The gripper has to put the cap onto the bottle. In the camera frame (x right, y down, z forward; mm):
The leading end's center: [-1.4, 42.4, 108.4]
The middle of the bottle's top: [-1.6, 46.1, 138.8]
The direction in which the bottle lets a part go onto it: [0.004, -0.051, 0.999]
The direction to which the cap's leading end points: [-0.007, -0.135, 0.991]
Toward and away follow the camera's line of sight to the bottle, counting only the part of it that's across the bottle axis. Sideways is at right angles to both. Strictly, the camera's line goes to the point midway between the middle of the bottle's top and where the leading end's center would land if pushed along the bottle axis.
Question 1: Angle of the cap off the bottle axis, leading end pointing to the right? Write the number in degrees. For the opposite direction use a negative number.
-1
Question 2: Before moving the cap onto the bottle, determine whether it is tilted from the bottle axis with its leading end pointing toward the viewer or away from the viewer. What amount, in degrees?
5° toward
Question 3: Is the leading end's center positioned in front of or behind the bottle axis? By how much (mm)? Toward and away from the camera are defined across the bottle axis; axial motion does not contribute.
5 mm in front
